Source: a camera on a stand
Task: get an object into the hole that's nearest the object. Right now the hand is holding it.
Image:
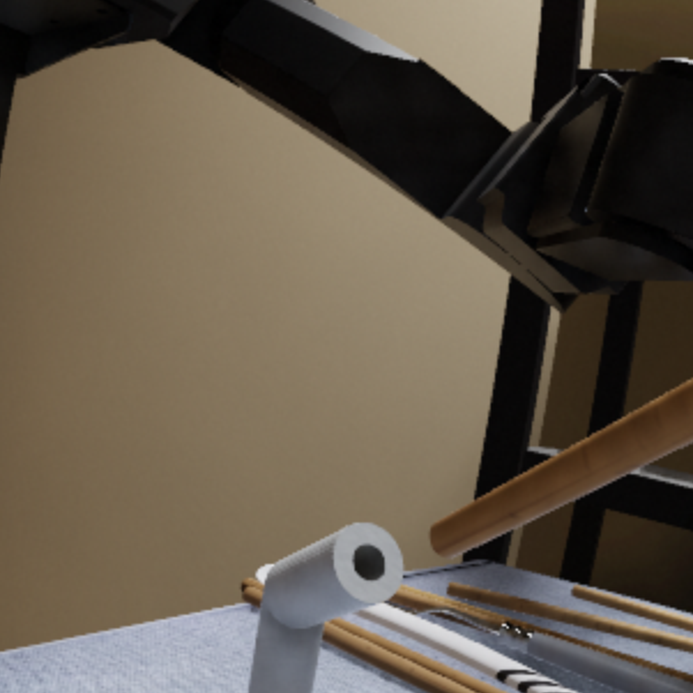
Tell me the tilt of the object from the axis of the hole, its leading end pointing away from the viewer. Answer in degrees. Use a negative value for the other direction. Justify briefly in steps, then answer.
Leading end at (443, 540)
50 mm back along its center line: (680, 417)
If it were straight, that would be at (684, 440)
The difference has a component of 5.8 px away from the viewer
At about 4.38 px/mm, that's 5.8 / 4.38 = 1.3 mm
Its rear end leans asin(1.3 / 50) = 1° that way, so its leading end points toward the viewer
Answer: -1
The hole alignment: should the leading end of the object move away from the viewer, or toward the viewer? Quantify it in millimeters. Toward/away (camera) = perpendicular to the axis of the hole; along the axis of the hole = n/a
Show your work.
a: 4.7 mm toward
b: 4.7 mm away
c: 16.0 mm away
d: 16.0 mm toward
Leading end at (443, 540), hole at (369, 562)
Gap along the axis ≈ 28.6 mm
Pushed straight in, it lands at (353, 577)
Its miss has a component of 20.4 px toward the viewer
Scale that way ≈ 4.36 px/mm
Offset = 20.4 / 4.36 = 4.7 mm
Answer: b
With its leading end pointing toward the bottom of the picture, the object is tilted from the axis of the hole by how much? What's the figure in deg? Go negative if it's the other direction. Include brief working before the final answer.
Leading end at (443, 540)
50 mm back along its center line: (680, 417)
If it were straight, that would be at (684, 440)
The difference has a component of 23.1 px toward the top of the picture
At about 8.37 px/mm, that's 23.1 / 8.37 = 2.8 mm
Its rear end leans asin(2.8 / 50) = 3° that way, so its leading end points toward the bottom of the picture
Answer: 3
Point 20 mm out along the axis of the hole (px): (429, 537)
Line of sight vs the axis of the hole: 35°
